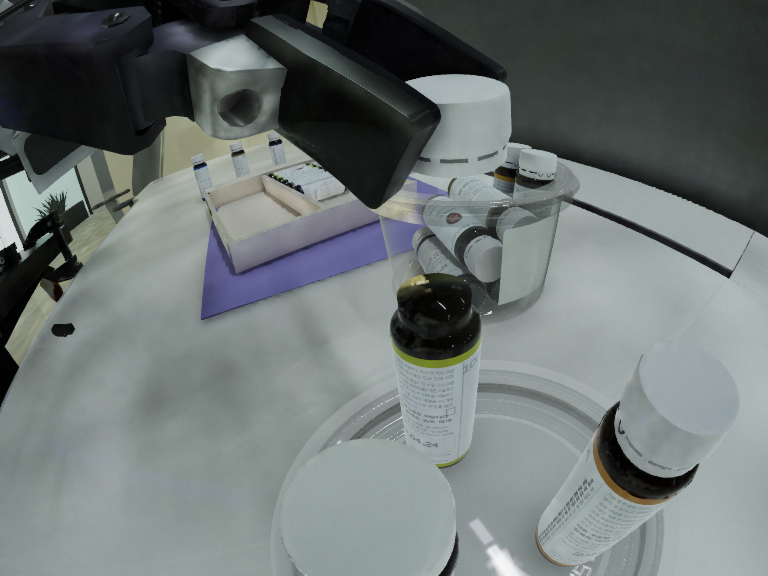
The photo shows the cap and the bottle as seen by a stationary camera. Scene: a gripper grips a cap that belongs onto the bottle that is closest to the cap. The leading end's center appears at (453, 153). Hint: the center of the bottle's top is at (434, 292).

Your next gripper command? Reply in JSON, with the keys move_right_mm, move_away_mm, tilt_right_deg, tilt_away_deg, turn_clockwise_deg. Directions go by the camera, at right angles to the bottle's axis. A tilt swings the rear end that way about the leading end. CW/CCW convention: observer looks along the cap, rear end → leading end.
{"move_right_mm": -5.6, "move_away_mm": 2.2, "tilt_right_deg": 0, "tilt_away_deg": 13, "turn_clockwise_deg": 0}
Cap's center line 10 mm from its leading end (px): (449, 104)
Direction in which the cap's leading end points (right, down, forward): [0.15, 0.68, 0.72]
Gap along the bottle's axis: 34 mm
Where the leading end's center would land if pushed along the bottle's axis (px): (457, 297)
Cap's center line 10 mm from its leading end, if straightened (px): (449, 102)
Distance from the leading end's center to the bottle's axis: 6 mm
